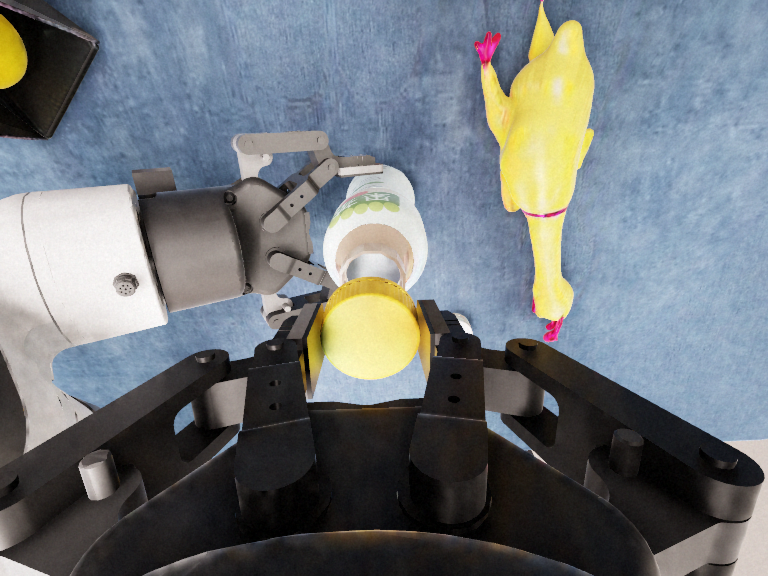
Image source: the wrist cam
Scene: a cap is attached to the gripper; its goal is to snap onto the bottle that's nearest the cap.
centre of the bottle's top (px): [372, 282]
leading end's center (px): [370, 318]
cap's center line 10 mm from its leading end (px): [370, 330]
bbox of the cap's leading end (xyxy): [324, 276, 416, 357]
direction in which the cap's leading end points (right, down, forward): [-0.02, -0.40, 0.91]
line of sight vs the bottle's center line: 23°
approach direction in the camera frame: [-0.01, -0.41, 0.91]
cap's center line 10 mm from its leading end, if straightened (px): [370, 331]
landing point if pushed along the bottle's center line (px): [372, 288]
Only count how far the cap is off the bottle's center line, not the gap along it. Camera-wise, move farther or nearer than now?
Nearer
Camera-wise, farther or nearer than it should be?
Farther
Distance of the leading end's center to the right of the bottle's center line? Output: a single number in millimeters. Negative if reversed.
0
